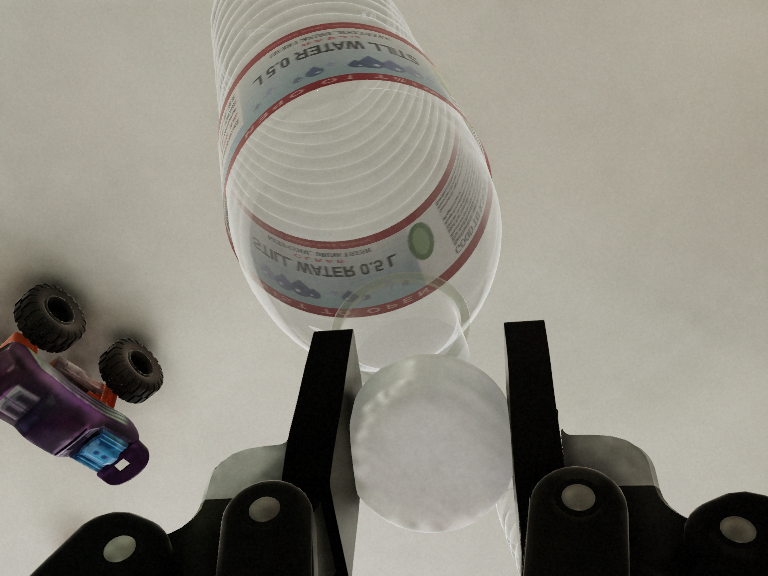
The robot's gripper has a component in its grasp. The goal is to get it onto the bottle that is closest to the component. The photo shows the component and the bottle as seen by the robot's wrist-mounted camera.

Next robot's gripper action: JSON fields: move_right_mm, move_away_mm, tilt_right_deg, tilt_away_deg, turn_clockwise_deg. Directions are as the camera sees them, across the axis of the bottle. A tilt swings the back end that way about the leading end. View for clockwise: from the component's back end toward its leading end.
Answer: {"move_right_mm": 0.0, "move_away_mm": -0.5, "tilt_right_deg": 9, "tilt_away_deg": 22, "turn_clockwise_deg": 0}
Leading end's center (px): (431, 430)
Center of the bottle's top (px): (411, 365)
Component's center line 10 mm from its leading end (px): (429, 456)
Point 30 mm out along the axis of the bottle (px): (447, 483)
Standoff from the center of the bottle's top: 17.1 mm
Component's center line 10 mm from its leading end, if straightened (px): (444, 472)
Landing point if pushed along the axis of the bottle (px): (411, 367)
